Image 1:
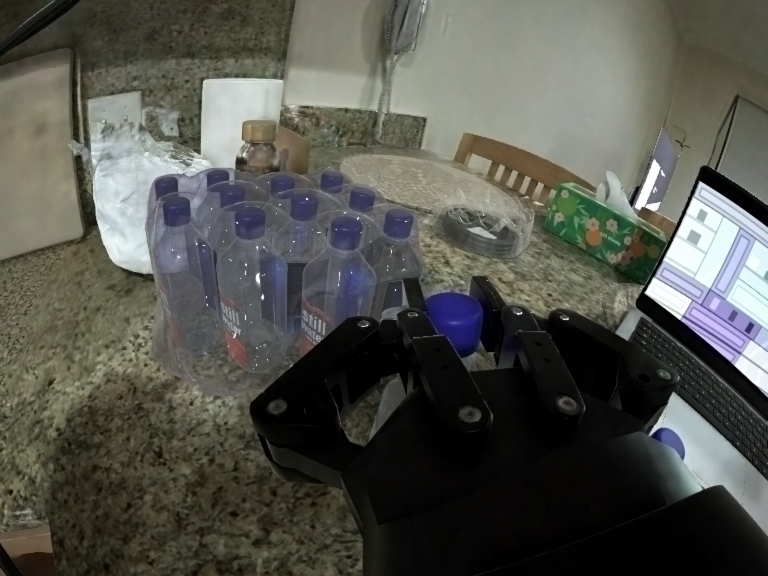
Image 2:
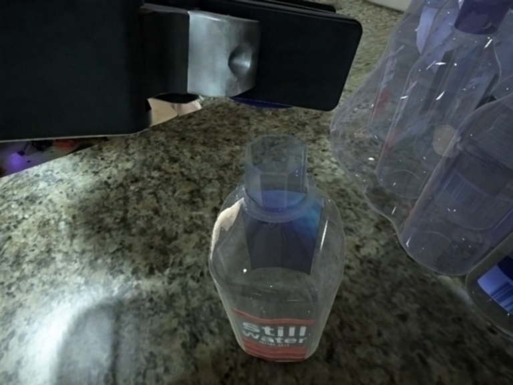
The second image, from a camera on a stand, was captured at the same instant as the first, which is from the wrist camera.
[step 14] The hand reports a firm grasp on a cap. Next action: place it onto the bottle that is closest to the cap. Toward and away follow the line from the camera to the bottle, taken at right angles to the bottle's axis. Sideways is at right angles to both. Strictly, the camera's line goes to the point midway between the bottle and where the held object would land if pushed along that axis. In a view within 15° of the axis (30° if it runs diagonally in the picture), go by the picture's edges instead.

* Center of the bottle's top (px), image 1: [456, 361]
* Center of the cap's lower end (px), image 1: [449, 341]
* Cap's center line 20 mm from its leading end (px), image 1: [452, 305]
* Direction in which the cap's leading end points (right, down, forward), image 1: [0.04, 0.90, 0.44]
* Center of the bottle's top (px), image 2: [276, 152]
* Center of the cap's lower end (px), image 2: [264, 92]
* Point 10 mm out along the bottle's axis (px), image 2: [275, 129]
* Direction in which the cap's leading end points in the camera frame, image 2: [-0.10, 0.80, 0.59]
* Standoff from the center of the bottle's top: 17.7 mm
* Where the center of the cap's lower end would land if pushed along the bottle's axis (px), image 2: [266, 135]
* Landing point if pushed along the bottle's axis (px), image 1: [439, 365]
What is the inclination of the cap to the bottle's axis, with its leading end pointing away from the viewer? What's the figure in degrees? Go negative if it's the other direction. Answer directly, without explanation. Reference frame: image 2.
-12
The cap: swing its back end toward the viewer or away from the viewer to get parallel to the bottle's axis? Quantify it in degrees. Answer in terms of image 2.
Toward, 12°
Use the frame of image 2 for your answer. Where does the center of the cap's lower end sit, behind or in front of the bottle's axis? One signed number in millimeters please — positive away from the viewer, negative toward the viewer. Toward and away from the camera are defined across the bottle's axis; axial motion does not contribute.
10.5
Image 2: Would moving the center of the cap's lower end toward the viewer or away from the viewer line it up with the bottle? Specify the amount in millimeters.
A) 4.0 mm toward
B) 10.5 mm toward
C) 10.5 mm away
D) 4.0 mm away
B
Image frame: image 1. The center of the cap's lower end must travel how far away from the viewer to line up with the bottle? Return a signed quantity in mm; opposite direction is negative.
8.1
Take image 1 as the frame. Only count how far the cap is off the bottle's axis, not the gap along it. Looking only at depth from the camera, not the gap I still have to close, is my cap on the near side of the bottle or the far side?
It's on the near side.
